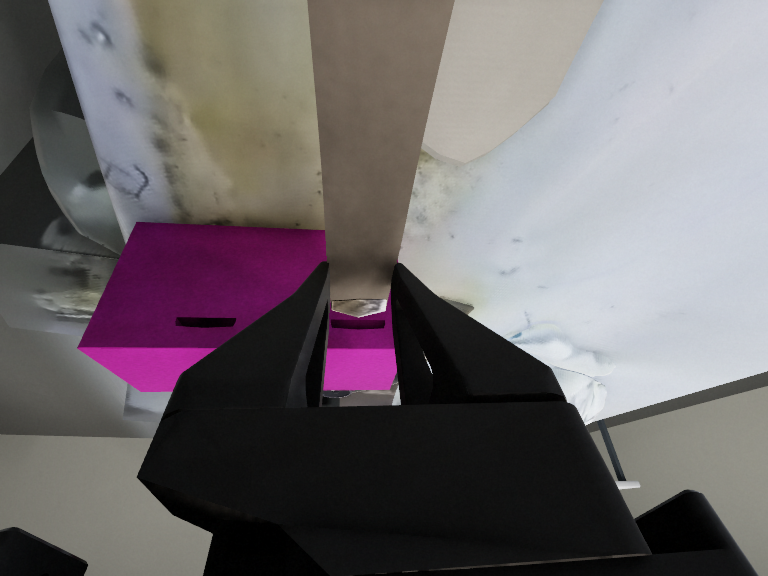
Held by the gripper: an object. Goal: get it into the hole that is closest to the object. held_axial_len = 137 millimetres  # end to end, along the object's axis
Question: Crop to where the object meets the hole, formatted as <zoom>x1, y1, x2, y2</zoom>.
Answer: <zoom>210, 150, 460, 400</zoom>
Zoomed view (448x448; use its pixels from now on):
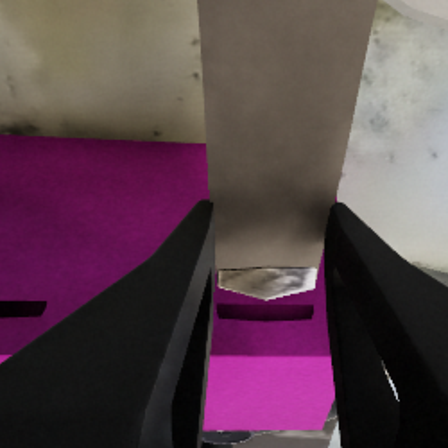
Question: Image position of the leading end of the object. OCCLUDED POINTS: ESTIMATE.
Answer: [265, 296]
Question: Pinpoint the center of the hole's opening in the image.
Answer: [265, 313]
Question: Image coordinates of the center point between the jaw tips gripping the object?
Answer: [271, 225]
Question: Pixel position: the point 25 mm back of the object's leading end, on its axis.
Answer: [269, 247]
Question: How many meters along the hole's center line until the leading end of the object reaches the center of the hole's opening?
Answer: 0.014 m
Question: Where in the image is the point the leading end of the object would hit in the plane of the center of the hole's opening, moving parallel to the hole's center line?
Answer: [263, 321]
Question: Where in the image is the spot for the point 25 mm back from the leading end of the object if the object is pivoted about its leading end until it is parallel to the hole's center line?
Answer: [271, 243]
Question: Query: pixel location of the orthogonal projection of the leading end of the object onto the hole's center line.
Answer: [268, 288]
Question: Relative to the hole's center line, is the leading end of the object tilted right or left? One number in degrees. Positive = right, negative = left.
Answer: 1
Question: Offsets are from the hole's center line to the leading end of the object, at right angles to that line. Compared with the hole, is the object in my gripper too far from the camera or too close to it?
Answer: It's too close to the camera.
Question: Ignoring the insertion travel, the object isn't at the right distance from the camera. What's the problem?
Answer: It's too close to the camera.
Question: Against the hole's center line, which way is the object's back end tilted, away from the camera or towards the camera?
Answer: towards
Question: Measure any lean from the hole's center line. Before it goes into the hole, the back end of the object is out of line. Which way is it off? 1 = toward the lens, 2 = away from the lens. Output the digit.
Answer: 1
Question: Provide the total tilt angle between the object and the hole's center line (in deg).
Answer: 3
